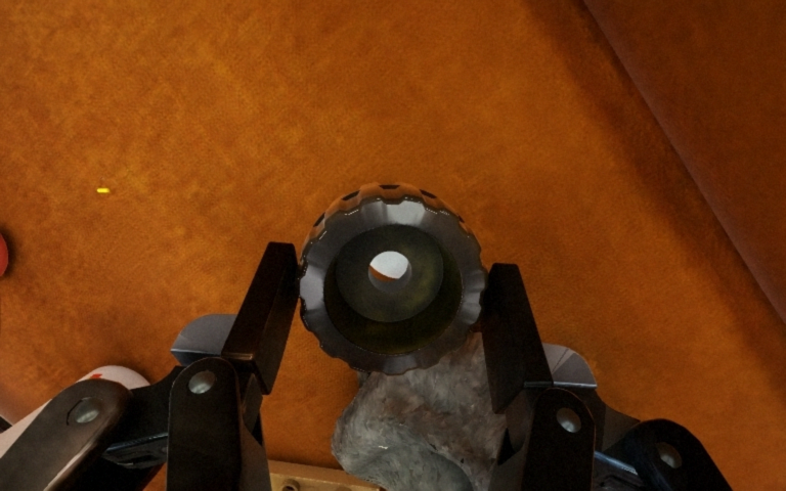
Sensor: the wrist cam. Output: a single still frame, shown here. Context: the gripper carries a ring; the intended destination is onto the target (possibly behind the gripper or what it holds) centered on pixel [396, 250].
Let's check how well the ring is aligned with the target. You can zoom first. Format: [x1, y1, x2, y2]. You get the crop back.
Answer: [230, 160, 480, 410]
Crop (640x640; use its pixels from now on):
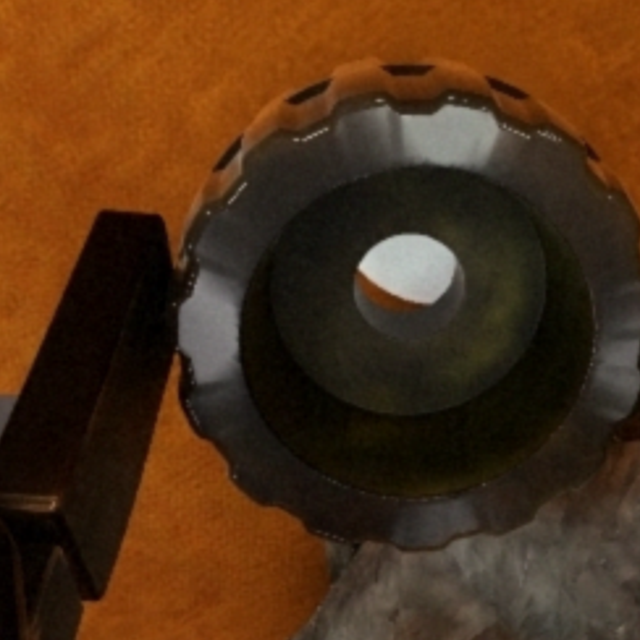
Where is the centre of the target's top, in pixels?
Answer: (427, 232)
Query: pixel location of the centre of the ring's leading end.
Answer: (404, 261)
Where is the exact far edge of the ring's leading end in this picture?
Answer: (346, 440)
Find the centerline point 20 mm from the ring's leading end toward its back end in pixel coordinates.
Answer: (413, 306)
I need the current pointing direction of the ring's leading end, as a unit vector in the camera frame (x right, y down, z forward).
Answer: [-0.07, -0.24, 0.97]
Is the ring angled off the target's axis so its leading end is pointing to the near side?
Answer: no
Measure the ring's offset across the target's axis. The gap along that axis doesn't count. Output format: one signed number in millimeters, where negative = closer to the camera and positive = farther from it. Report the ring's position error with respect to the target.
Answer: 2.9
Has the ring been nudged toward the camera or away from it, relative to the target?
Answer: Away from it
